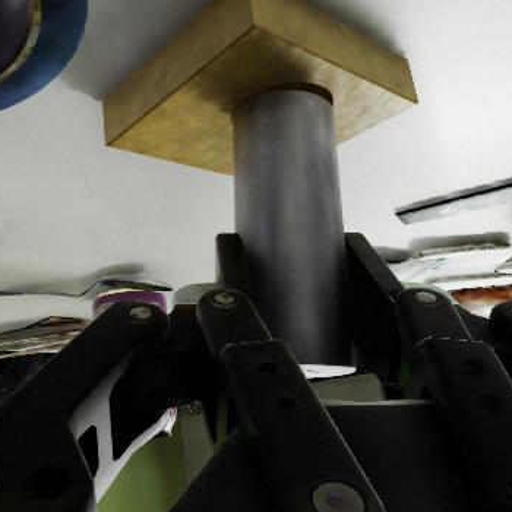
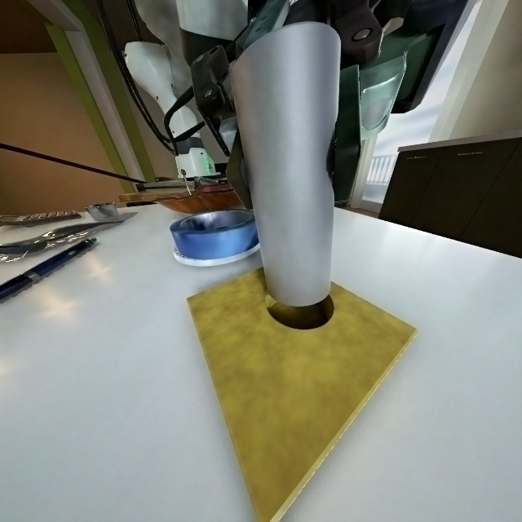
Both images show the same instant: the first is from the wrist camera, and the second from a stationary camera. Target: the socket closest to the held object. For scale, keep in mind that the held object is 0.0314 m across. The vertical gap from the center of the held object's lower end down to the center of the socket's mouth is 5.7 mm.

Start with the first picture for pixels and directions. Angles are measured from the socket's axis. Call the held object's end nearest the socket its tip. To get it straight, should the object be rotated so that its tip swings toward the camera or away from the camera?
Toward the camera
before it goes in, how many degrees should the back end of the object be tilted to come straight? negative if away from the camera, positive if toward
-4°
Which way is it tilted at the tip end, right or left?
right
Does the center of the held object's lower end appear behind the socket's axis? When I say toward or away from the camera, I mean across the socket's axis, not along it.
No
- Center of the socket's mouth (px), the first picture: (281, 111)
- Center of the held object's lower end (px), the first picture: (282, 119)
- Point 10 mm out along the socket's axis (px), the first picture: (286, 138)
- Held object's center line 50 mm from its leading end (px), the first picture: (290, 271)
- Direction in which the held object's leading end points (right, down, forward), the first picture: [0.01, -0.94, 0.34]
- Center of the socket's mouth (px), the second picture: (298, 300)
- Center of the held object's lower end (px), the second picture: (297, 284)
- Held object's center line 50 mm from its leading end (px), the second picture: (289, 176)
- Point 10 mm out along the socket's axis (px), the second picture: (299, 284)
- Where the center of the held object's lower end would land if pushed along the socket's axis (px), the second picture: (296, 292)
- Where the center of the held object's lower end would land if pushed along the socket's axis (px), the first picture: (279, 103)
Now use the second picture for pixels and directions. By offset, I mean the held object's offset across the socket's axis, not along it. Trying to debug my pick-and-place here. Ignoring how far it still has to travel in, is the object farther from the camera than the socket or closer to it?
Farther
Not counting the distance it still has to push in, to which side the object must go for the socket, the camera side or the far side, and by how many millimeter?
To the camera side, 5.2 mm.
